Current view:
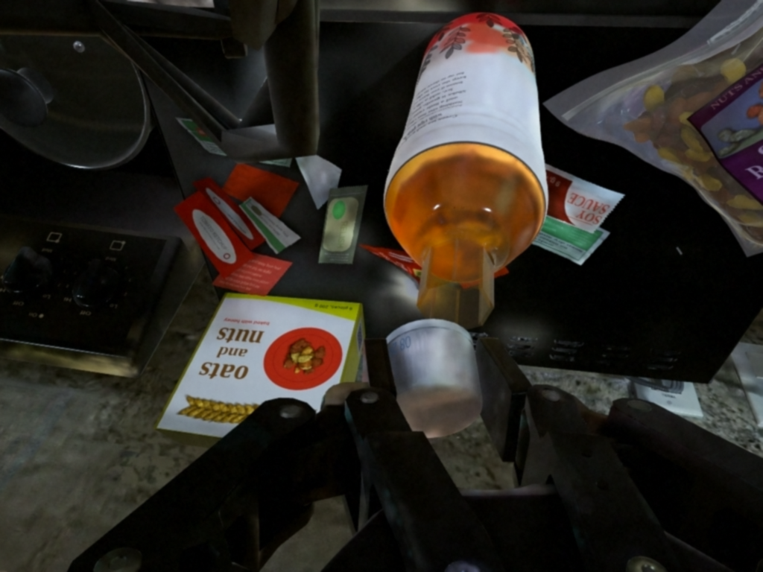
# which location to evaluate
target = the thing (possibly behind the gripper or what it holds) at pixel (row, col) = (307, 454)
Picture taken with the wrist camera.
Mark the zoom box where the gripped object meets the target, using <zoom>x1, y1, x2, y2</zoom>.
<zoom>300, 180, 520, 400</zoom>
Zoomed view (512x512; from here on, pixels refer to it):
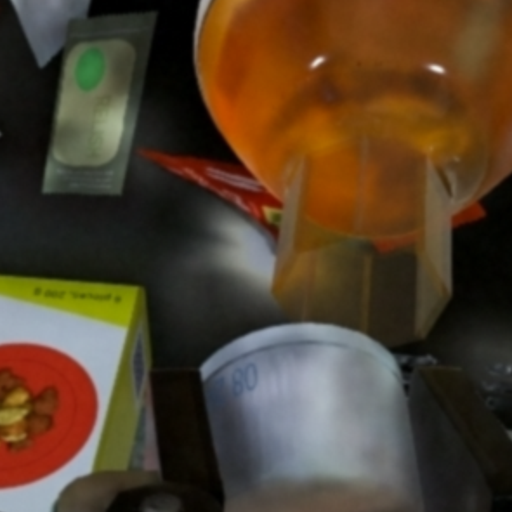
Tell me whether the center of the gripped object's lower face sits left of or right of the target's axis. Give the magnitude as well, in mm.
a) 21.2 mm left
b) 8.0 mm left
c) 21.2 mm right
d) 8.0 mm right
b
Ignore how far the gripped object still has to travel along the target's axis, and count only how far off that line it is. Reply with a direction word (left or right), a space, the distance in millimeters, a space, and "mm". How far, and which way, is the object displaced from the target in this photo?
left 8.0 mm
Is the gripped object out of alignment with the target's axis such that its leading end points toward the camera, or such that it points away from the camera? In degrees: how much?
Away, 1°
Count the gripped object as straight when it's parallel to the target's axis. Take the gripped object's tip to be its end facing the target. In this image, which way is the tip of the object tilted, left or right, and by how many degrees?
Left, 10 degrees
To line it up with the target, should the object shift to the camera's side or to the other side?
the camera's side
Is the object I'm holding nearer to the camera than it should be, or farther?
It's farther than it should be.
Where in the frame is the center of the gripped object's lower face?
(295, 397)
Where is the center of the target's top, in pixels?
(359, 295)
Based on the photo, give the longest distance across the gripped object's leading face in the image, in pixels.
215 px
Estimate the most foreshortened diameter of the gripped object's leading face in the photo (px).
137 px
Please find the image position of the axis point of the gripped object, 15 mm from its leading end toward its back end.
(305, 483)
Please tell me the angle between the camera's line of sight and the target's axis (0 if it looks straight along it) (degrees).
46°
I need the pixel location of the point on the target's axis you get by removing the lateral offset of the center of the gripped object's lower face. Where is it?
(356, 358)
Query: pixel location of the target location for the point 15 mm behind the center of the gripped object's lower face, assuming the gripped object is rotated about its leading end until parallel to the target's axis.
(286, 484)
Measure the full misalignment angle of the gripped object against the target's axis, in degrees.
10°
